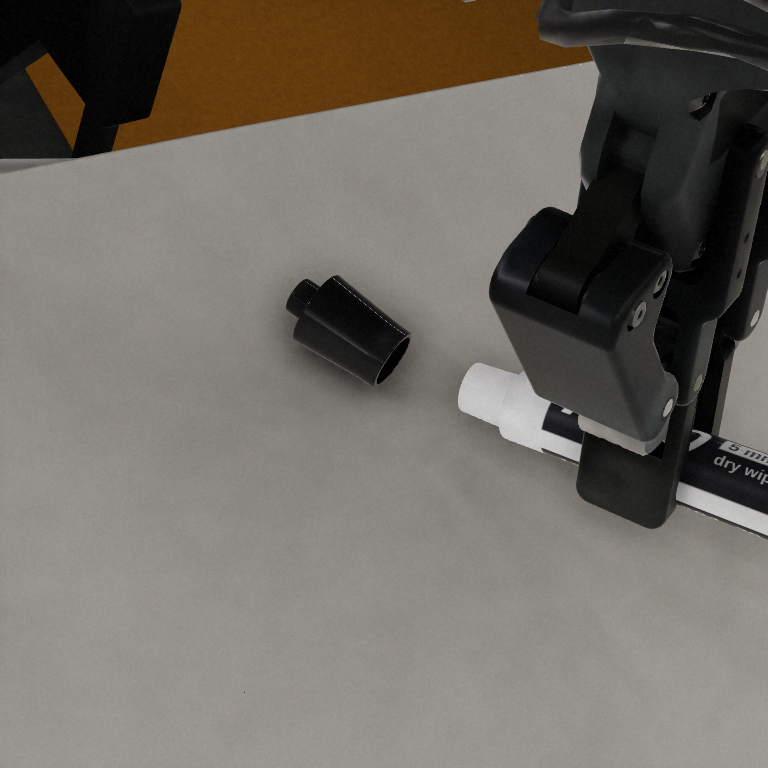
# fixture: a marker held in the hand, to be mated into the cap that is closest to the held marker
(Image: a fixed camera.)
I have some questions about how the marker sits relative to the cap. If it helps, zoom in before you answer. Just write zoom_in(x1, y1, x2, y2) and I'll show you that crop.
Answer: zoom_in(330, 280, 610, 560)
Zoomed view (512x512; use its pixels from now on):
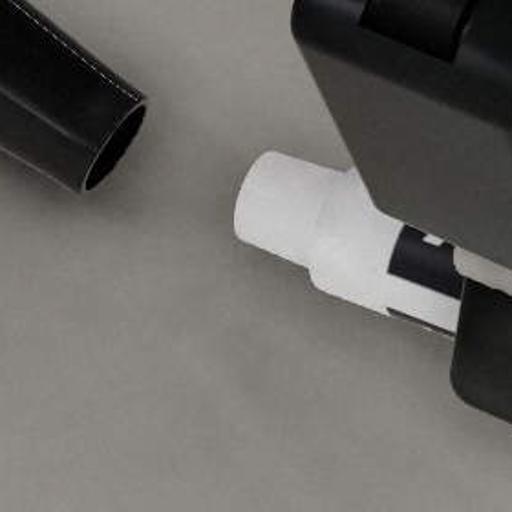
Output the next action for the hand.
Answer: Swing the marker's tail end 12.9° toward the bottom of the picture and 14.5° further from the camera, pivoting on its leading end. Shift the marker 5.3 mm toward the bottom of the picture and 0.6 mm nearer to the camera. Then push it straight in.
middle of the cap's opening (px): (115, 147)
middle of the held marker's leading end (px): (258, 195)
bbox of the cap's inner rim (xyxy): [85, 104, 145, 190]
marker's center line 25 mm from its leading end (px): (430, 259)
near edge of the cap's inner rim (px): (107, 142)
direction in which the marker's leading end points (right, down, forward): [-0.85, -0.32, 0.42]
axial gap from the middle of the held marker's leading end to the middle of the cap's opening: 18.7 mm
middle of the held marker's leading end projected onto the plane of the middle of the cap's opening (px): (139, 114)
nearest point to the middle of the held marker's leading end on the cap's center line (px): (234, 229)
